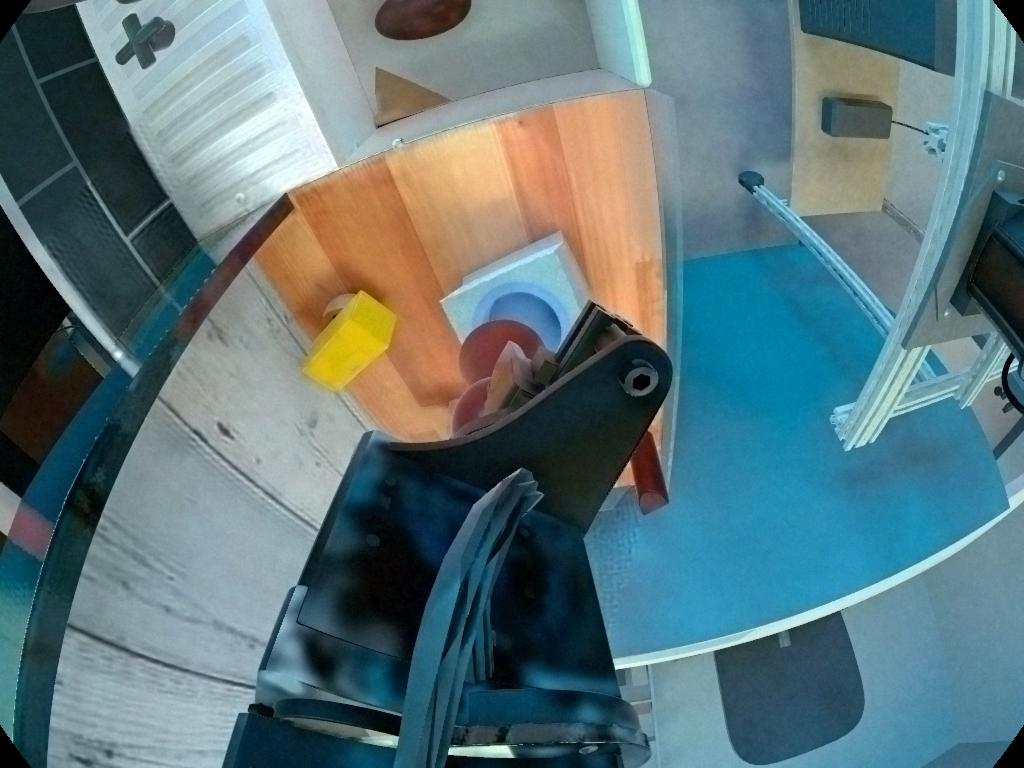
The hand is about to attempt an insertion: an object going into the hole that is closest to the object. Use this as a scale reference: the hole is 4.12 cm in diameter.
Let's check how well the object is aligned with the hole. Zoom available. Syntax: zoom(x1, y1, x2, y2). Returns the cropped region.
zoom(430, 270, 610, 450)
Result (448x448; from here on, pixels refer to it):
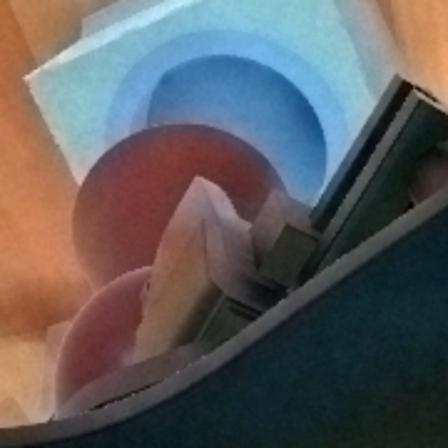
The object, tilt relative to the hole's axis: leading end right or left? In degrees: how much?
14° left
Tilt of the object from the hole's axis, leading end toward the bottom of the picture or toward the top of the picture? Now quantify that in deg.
3° down
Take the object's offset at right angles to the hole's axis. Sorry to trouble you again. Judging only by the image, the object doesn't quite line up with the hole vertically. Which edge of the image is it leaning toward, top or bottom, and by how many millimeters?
Bottom, 1.7 mm
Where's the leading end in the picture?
(183, 228)
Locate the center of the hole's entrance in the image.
(226, 153)
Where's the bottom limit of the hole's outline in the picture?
(225, 246)
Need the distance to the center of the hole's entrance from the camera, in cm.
21.4 cm
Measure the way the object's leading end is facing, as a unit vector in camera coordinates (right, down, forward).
[0.00, -0.40, 0.91]
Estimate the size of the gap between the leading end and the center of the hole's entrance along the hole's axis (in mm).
34.7
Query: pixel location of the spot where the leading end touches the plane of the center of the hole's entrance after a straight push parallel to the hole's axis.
(226, 161)
